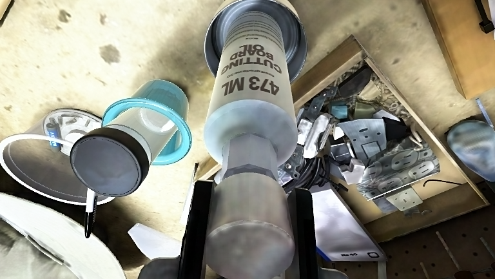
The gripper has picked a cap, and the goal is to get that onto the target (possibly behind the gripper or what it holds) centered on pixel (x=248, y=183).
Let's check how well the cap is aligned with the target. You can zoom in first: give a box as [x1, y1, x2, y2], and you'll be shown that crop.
[180, 119, 340, 279]
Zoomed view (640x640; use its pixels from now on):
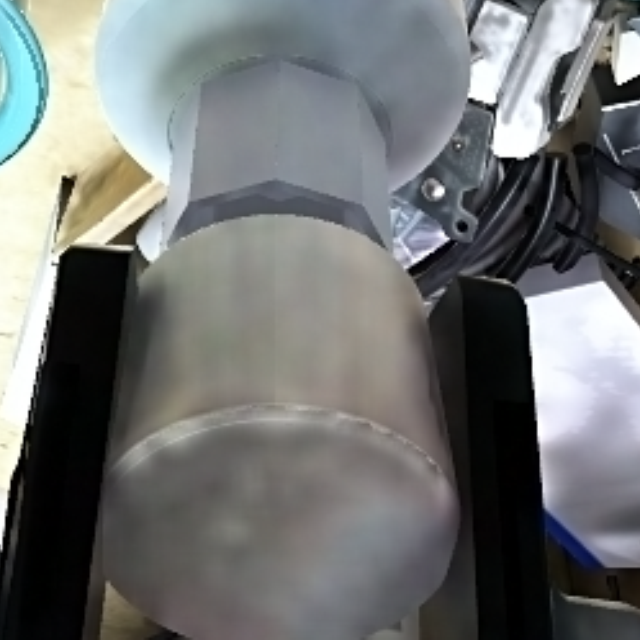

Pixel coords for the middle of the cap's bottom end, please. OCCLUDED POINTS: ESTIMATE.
(275, 334)

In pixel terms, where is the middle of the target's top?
(275, 259)

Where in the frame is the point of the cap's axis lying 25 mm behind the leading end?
(275, 540)

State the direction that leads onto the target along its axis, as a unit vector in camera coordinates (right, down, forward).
[0.03, -0.67, 0.74]

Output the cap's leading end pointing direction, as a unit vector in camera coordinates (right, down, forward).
[0.01, -0.51, 0.86]

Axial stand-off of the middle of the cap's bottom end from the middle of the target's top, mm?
11.2 mm

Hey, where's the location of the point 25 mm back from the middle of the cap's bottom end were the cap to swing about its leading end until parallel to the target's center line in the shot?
(267, 572)

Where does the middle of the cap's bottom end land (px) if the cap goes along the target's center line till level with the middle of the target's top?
(278, 250)

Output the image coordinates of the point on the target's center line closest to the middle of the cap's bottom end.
(272, 342)

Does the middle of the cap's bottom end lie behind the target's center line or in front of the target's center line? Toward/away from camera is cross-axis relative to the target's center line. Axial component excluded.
In front

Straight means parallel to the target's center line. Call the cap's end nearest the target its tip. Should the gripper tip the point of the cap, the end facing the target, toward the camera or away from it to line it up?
Toward the camera

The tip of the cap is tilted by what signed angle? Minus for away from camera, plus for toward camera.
-12°

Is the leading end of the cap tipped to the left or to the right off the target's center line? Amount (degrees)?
Left, 1°

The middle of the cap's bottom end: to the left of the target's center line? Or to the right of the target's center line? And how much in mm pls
Right, 0.4 mm

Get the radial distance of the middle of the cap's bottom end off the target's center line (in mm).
1.6 mm
